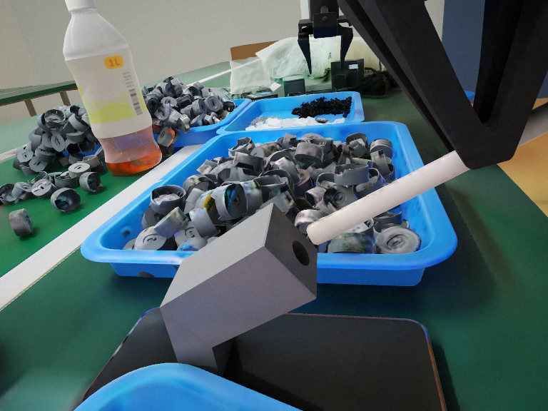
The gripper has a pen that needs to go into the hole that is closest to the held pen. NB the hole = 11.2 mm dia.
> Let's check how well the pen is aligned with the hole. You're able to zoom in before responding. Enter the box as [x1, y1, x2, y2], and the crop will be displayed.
[270, 160, 390, 280]
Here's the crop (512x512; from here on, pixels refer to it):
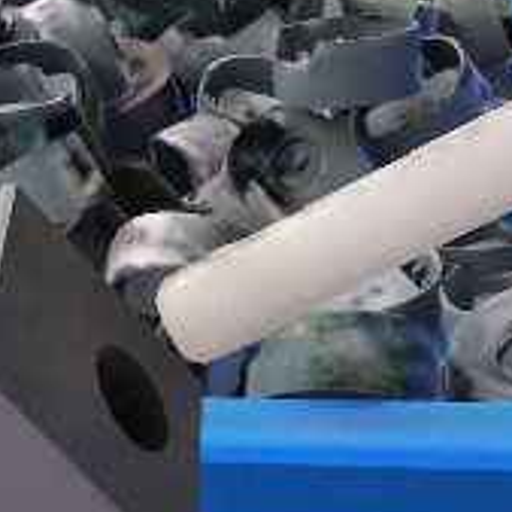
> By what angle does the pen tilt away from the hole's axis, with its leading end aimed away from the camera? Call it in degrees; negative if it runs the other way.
-12
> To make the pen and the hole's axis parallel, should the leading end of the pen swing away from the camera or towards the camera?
away
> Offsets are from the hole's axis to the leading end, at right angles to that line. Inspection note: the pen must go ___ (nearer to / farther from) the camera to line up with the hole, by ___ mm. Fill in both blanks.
Nearer to, 5.3 mm
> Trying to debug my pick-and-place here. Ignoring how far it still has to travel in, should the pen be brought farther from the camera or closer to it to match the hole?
Closer
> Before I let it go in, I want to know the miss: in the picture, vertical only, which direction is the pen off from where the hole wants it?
Up
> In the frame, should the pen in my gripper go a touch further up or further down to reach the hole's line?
down
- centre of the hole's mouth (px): (133, 398)
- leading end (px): (173, 327)
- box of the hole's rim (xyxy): [96, 345, 168, 452]
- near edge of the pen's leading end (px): (165, 331)
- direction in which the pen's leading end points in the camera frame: [-0.85, 0.46, 0.23]
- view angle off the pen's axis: 79°
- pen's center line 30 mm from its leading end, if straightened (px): (448, 171)
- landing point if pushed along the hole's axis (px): (133, 350)
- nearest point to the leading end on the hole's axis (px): (174, 375)
